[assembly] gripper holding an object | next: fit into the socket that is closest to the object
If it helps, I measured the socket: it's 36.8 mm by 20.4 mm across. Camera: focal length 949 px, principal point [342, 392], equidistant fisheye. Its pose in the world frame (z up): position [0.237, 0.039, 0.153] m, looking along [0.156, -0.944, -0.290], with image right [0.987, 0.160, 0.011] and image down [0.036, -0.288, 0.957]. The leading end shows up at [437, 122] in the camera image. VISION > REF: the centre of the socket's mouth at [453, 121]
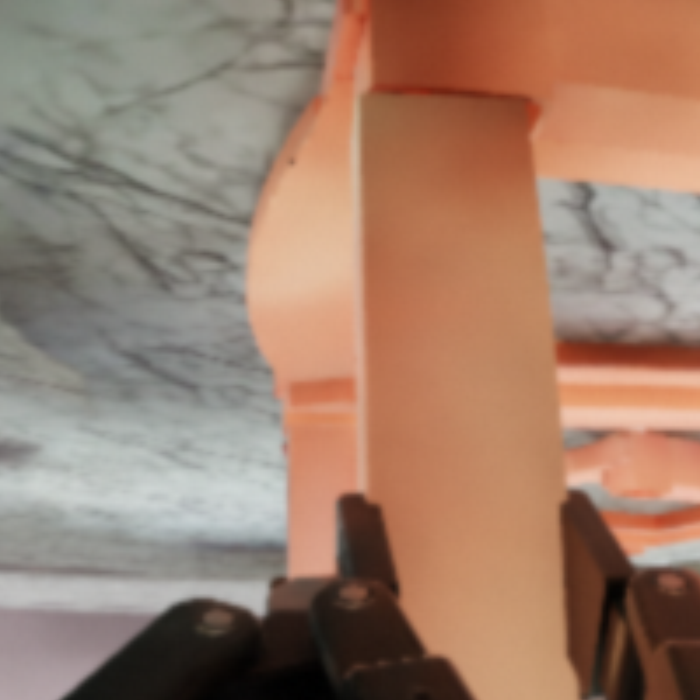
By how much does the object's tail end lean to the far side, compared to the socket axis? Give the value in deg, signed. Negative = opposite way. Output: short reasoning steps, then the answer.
If it were straight, the object would be seen about 57° from end-on
It's seen about 55° from end-on
Its tail end leans 57 - 55 = 2° to the near side, so its leading end points to the far side
Answer: -2
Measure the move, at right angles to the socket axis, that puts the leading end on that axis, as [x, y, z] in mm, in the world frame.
[3.9, -0.5, 0.0]
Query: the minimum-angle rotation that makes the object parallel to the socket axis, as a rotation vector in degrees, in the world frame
[2, 0, 0]
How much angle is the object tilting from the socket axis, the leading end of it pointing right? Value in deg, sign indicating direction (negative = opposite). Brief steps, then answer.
Leading end at [437, 122]
50 mm back along its center line: [451, 336]
If it were straight, that would be at [450, 340]
The difference has a component of 1.9 px right
At about 5.17 px/mm, that's 1.9 / 5.17 = 0.4 mm
Its tail end leans asin(0.4 / 50) = 0° that way
Answer: 0
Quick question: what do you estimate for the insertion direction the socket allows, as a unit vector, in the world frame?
[0.00, 0.00, -1.00]
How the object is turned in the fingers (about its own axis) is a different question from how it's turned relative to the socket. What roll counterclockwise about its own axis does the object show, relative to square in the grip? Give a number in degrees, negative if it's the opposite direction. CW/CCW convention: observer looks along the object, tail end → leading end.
0
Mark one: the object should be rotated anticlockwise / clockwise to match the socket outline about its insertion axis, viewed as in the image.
clockwise
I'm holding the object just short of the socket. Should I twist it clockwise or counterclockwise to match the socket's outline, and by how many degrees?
Clockwise, 4 degrees.
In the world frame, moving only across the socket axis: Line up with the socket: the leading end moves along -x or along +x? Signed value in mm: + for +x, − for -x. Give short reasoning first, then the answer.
Move right ≈ 3.6 mm, along [0.96, 0.29, 0.00]
Move to the far side ≈ 1.7 mm, along [0.29, -0.96, 0.00]
x: 3.6 × 0.96 + 1.7 × 0.29 = 3.9 mm
Answer: +3.9
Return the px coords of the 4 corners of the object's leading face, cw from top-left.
[356, 92], [528, 99], [509, 150], [350, 145]
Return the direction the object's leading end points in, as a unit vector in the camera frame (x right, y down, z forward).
[-0.01, -0.95, 0.32]
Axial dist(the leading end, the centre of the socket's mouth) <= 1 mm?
Yes
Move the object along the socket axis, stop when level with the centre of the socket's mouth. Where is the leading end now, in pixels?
[436, 118]
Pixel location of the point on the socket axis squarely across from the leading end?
[453, 125]
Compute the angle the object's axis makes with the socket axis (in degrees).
2°
